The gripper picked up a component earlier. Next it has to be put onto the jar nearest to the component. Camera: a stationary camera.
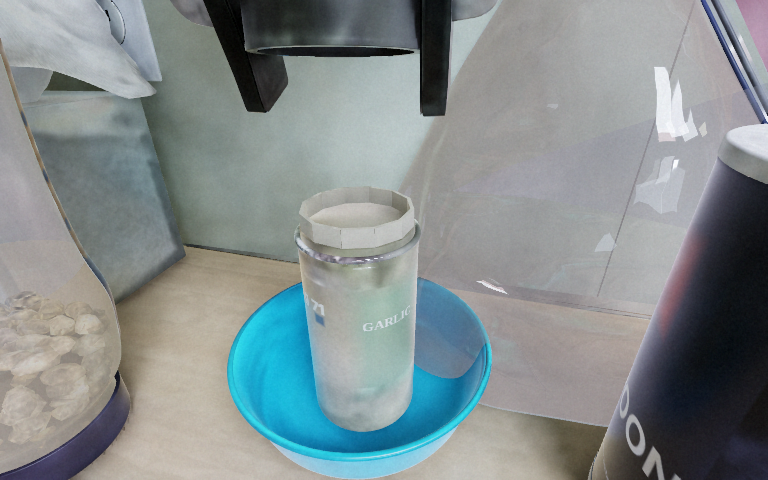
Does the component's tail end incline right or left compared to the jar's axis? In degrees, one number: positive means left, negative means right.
-1
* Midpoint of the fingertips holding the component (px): (351, 107)
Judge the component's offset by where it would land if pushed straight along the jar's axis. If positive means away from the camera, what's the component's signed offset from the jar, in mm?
-13.7 mm
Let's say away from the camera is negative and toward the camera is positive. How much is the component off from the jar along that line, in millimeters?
+13.7 mm
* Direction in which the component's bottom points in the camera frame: [0.00, 0.92, 0.39]
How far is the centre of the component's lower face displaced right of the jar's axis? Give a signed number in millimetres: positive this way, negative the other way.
-3.8
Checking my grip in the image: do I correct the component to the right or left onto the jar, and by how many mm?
Right, 3.8 mm
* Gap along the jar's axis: 52.7 mm
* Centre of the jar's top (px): (357, 205)
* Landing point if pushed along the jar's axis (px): (347, 220)
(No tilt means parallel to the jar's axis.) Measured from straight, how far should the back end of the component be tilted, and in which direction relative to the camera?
4°, toward the camera
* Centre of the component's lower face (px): (337, 52)
